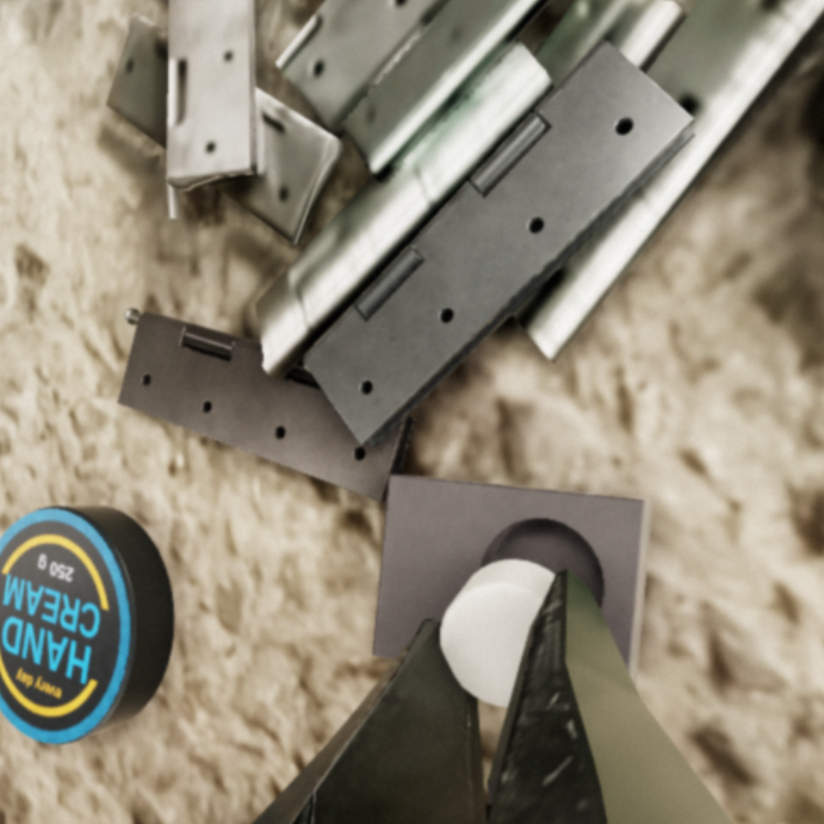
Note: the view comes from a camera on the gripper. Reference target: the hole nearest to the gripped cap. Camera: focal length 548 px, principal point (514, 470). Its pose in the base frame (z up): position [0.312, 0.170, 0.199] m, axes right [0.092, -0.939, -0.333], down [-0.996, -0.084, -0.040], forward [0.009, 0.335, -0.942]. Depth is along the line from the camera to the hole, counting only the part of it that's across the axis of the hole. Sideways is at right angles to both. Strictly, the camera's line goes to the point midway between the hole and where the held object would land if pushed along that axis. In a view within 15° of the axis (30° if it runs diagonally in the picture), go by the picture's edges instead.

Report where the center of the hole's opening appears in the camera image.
(539, 583)
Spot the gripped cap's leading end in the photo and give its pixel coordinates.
(518, 616)
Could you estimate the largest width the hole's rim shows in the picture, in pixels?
133
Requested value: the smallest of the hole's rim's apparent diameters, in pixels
122
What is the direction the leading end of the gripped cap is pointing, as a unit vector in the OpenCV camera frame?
[0.22, -0.21, 0.95]
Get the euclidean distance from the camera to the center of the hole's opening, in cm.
14.1 cm
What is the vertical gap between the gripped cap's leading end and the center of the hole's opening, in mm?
5.8
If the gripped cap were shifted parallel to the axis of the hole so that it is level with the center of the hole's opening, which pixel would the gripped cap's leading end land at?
(526, 611)
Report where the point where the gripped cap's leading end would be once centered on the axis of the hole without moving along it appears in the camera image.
(532, 587)
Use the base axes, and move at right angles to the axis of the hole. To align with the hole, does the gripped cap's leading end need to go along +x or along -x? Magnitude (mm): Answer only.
7.6 mm +x
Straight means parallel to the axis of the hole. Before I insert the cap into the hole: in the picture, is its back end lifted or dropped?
Dropped
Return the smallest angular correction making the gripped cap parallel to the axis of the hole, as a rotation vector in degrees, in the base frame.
[-7, 14, 0]
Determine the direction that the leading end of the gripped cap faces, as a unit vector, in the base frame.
[0.24, 0.13, -0.96]
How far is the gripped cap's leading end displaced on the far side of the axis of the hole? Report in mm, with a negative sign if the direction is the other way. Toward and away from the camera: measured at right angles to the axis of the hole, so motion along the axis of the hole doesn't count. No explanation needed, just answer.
+6.8
